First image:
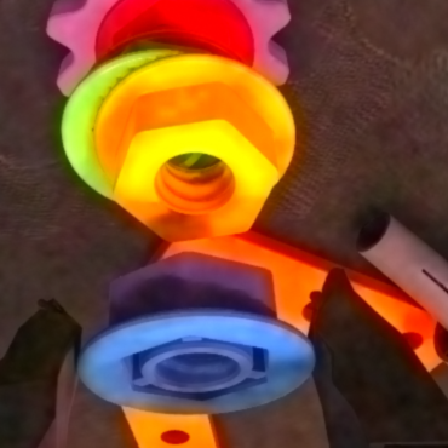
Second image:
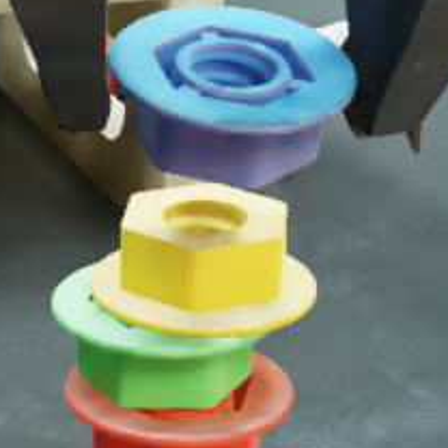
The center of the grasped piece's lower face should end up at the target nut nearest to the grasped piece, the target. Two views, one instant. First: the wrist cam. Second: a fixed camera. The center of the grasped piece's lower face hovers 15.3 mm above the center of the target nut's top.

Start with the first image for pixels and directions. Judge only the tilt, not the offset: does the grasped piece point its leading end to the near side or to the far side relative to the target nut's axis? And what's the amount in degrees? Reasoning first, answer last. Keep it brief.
If it were straight, the grasped piece would be seen about 49° from end-on
It's seen about 61° from end-on
Its tail end leans 61 - 49 = 12° to the far side, so its leading end points to the near side
Final answer: 12° to the near side
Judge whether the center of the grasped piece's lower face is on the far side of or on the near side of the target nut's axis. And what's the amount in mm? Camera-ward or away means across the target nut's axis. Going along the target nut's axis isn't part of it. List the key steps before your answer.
The first image: leading end at [193, 298], target nut at [194, 185]
The second image: leading end at [223, 139], target nut at [205, 214]
Let g be the gap along the axis, d the offset away from the first image's camera, and s the offset to the right in the first image
s ≈ -0.2 mm
In the first image it looks 17.3 mm out along the axis: 0.65 g + 0.76 d = 17.3
In the second image it looks 10.7 mm out along the axis: 0.93 g - 0.36 d + 0.09 s = 10.7
Solving: g = 15.3 mm, d = 9.7 mm
Final answer: 9.7 mm to the far side
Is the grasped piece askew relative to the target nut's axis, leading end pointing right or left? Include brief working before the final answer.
Leading end at [193, 298]
10 mm back along its center line: [196, 357]
If it were straight, that would be at [194, 351]
The difference has a component of 2.1 px right
At about 6.88 px/mm, that's 2.1 / 6.88 = 0.3 mm
Its tail end leans asin(0.3 / 10) = 2° that way, so its leading end points left
Final answer: Left
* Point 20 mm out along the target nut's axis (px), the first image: [195, 279]
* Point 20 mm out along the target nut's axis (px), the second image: [209, 87]
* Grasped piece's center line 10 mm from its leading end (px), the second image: [231, 78]
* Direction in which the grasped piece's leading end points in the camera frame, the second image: [-0.09, 0.84, 0.54]
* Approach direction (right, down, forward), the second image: [-0.02, 0.93, 0.38]
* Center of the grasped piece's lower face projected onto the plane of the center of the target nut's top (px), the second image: [219, 238]
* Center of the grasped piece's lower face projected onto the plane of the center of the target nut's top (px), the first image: [193, 228]
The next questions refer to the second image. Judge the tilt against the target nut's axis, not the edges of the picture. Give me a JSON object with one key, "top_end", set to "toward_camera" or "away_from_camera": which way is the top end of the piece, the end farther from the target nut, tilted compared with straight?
{"top_end": "toward_camera"}
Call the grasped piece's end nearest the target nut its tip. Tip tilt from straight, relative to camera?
10° away from the camera.
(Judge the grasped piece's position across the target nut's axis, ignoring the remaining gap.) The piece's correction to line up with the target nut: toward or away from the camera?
Away
